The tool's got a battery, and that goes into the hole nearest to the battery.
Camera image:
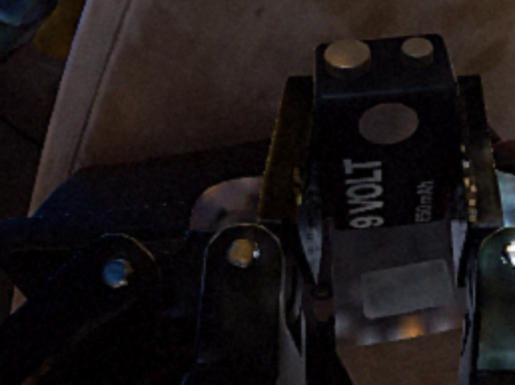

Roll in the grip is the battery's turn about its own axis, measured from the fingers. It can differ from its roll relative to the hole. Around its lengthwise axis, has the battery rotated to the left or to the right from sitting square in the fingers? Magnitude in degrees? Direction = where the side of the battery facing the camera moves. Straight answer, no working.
7 deg right
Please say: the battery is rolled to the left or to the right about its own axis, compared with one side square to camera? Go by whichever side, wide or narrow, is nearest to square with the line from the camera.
right
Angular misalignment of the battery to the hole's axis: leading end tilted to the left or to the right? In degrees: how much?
7 deg left
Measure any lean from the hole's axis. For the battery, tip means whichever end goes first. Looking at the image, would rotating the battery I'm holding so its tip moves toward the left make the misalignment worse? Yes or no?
Yes
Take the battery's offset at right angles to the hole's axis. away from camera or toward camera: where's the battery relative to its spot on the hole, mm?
toward camera, 6.7 mm
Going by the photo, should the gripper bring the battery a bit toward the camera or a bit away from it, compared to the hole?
A bit away from the camera, 6.7 mm.
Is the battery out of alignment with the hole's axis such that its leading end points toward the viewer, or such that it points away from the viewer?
away
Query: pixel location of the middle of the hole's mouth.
x=406, y=288
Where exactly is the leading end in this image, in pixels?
x=387, y=201
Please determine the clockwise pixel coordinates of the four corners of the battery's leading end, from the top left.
x=331, y=178, x=434, y=169, x=446, y=223, x=334, y=234
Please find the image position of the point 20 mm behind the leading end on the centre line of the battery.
x=385, y=148
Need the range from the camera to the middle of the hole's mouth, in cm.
17.9 cm
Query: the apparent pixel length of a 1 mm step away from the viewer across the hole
2.6
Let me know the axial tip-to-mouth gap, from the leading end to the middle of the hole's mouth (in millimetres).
48.7
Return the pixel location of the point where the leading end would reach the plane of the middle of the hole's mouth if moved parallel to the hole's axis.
x=412, y=304
